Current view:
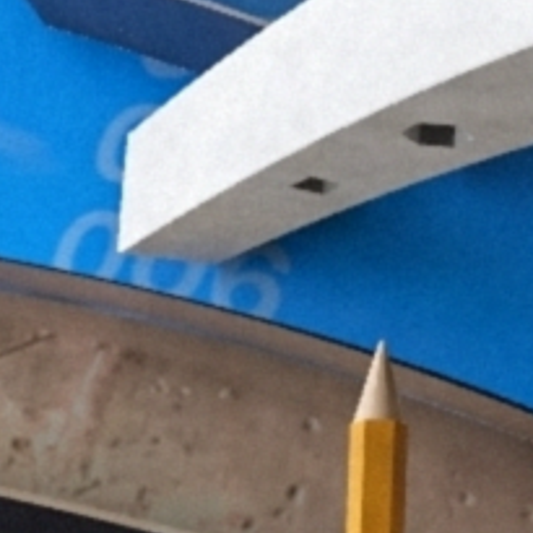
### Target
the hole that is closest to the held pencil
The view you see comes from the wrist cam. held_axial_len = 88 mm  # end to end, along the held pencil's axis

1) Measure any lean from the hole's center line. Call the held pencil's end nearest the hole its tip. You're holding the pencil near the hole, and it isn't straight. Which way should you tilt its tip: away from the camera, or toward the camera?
toward

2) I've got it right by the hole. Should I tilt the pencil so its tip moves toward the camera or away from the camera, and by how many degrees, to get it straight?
Tip toward the camera, 5°

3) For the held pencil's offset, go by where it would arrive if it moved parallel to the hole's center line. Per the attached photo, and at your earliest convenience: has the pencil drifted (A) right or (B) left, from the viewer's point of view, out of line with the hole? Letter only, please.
B

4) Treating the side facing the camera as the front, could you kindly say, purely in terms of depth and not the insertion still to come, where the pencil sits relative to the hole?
In front of it

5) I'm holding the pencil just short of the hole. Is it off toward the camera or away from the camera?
It's off toward the camera.
